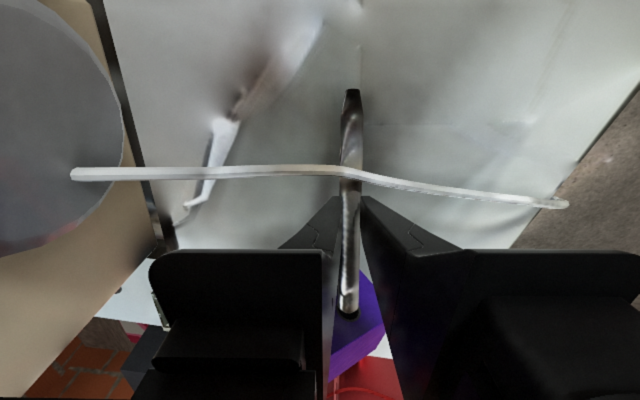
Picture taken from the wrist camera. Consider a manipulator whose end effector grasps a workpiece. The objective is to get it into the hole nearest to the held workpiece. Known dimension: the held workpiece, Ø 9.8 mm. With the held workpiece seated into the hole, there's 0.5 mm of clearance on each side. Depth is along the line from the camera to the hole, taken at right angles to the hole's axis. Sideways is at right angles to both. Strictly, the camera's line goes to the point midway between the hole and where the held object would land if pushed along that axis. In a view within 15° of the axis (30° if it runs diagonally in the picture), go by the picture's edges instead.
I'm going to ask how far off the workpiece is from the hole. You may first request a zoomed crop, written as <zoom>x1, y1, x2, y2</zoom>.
<zoom>320, 240, 450, 370</zoom>
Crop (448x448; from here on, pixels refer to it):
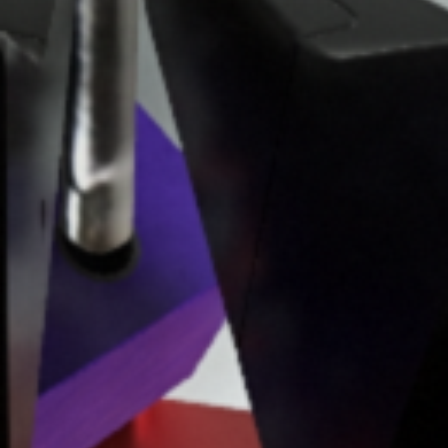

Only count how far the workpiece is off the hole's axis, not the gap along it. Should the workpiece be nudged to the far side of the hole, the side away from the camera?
Yes

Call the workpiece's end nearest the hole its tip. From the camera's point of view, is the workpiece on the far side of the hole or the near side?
The near side

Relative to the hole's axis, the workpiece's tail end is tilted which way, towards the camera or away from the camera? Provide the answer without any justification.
Away

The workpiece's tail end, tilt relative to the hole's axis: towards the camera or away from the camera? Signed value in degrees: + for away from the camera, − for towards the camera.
19

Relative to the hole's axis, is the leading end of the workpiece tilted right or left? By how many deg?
Right, 19°

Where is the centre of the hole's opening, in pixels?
(98, 239)

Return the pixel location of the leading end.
(96, 240)

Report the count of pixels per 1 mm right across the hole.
6.9

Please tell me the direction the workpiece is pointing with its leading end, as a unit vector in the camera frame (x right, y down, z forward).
[0.00, 0.99, 0.16]

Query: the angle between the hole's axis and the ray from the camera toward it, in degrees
36°

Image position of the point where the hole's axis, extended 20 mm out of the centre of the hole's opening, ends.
(132, 156)

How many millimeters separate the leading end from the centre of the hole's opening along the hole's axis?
6.9 mm

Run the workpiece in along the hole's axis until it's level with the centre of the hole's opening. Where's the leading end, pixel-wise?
(85, 266)
